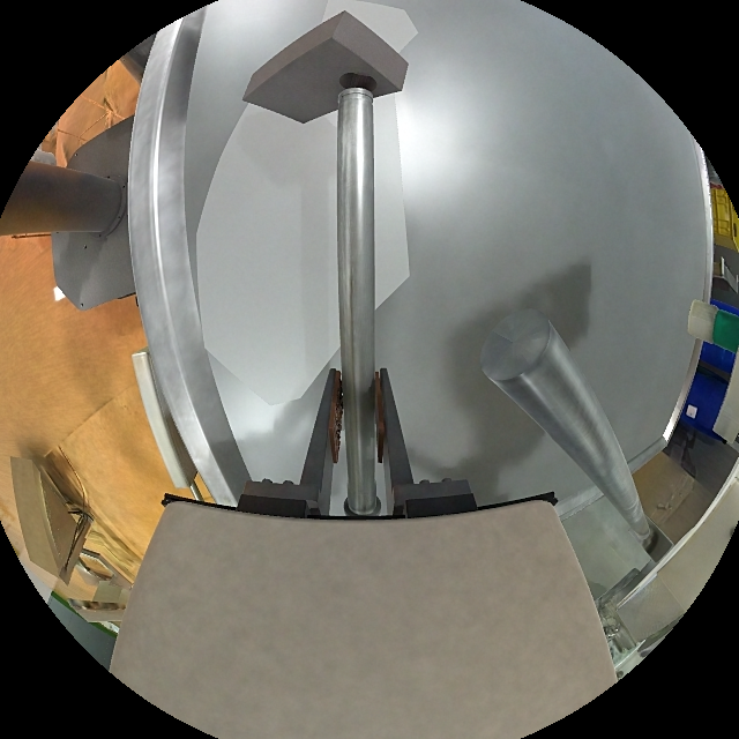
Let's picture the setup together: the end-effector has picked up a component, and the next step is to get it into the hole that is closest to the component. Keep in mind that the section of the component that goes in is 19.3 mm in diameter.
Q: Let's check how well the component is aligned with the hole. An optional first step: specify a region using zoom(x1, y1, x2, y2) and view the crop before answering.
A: zoom(280, 30, 450, 200)
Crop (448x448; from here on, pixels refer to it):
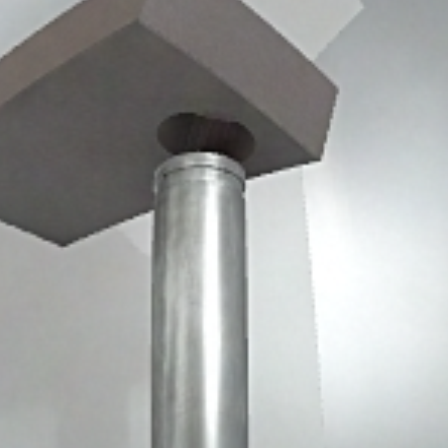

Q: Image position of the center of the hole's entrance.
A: (206, 139)

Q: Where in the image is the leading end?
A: (199, 173)

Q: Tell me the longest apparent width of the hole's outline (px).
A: 101

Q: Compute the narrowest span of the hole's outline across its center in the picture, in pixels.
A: 53

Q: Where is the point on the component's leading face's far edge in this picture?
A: (193, 195)

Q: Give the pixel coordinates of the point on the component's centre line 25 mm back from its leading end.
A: (199, 261)

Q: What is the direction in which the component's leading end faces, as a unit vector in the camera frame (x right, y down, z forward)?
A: [-0.01, -0.93, -0.36]

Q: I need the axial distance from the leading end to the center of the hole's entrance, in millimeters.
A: 9.5

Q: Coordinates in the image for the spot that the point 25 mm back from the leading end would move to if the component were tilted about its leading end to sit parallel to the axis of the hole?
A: (175, 260)

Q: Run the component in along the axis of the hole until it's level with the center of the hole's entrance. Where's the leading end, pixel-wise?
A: (208, 144)

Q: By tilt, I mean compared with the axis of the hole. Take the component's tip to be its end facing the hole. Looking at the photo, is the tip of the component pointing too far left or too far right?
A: It's pointing too far left.

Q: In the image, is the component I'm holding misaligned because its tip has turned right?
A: No

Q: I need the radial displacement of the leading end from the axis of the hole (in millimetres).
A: 1.7
